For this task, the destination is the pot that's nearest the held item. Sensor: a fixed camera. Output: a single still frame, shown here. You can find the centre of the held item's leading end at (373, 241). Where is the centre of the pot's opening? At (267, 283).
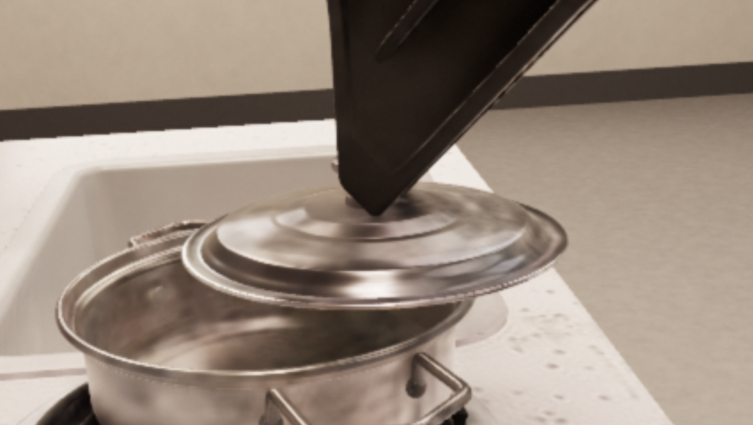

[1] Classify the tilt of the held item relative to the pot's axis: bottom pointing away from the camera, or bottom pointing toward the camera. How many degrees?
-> 1 degree toward

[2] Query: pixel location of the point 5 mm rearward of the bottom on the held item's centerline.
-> (372, 221)

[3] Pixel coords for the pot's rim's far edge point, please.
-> (271, 221)

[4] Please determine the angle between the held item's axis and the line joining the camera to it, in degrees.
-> 72

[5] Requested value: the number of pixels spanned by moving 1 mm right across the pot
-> 4.2

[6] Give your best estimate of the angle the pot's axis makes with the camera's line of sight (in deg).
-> 69

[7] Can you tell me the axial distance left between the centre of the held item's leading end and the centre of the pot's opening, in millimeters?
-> 8.4

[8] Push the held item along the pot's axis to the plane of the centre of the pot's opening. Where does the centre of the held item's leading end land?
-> (374, 274)
